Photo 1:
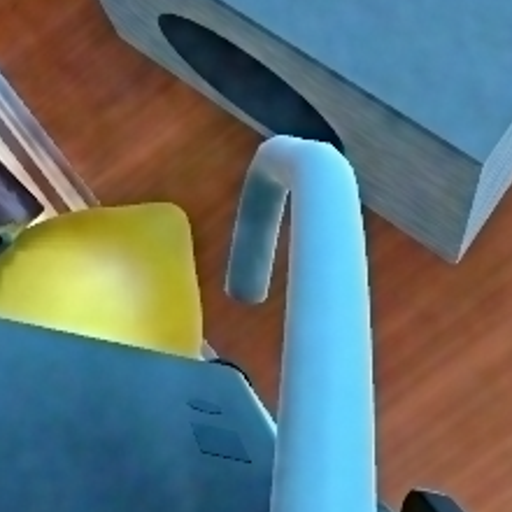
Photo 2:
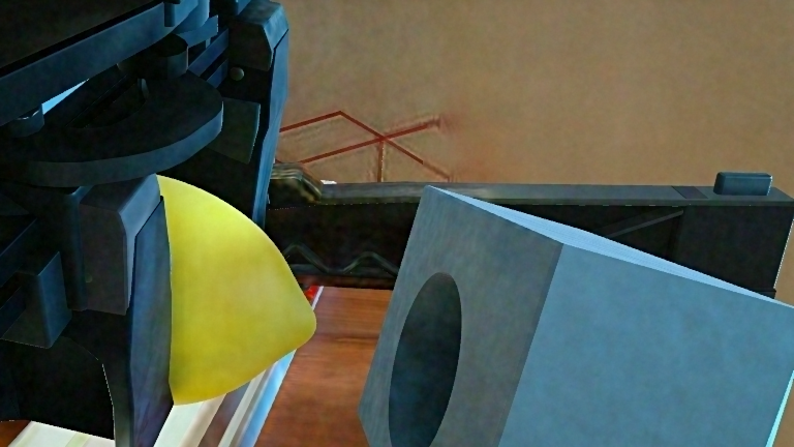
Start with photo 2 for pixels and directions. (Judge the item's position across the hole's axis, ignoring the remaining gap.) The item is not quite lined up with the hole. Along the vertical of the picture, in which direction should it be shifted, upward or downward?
Downward
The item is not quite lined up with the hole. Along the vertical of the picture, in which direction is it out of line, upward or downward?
Upward
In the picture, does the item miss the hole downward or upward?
It misses upward in the picture.
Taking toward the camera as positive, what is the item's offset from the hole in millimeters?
5.2 mm
